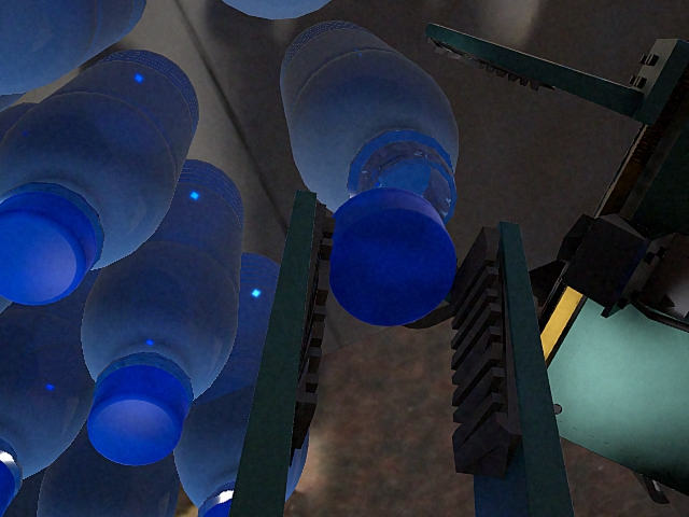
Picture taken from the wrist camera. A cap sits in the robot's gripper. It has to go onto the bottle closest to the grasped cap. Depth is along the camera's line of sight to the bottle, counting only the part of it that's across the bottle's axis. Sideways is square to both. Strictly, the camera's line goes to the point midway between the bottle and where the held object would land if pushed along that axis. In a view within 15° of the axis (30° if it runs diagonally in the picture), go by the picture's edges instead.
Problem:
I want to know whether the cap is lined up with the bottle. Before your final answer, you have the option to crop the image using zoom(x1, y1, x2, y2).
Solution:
zoom(230, 80, 500, 350)
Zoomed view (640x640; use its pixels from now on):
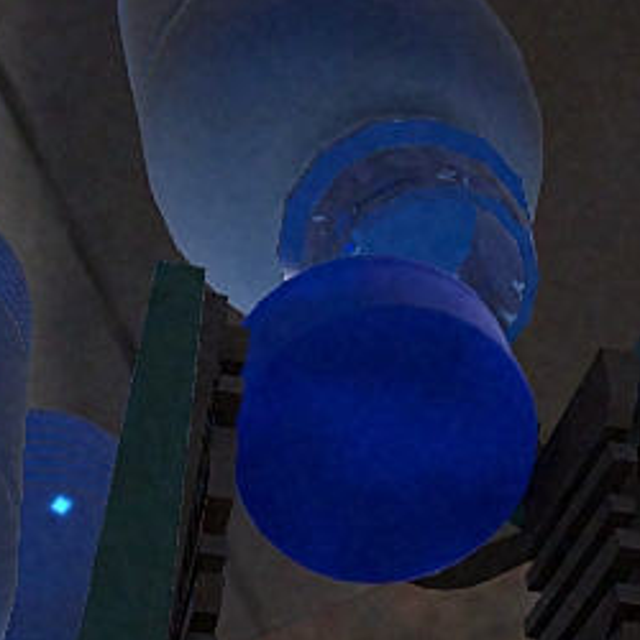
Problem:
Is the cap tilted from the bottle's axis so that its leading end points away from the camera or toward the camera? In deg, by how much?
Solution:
1° toward
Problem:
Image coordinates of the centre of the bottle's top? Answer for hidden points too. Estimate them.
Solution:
x=435, y=288
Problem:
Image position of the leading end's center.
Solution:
x=365, y=394
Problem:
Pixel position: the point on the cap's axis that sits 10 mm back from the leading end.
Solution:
x=382, y=440
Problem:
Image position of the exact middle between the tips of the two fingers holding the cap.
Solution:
x=393, y=392
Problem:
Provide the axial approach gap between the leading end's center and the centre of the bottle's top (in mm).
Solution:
25.4
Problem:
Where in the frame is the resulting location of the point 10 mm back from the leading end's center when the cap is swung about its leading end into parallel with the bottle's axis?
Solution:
x=384, y=438
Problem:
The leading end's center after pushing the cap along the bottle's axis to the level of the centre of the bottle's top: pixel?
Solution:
x=325, y=304
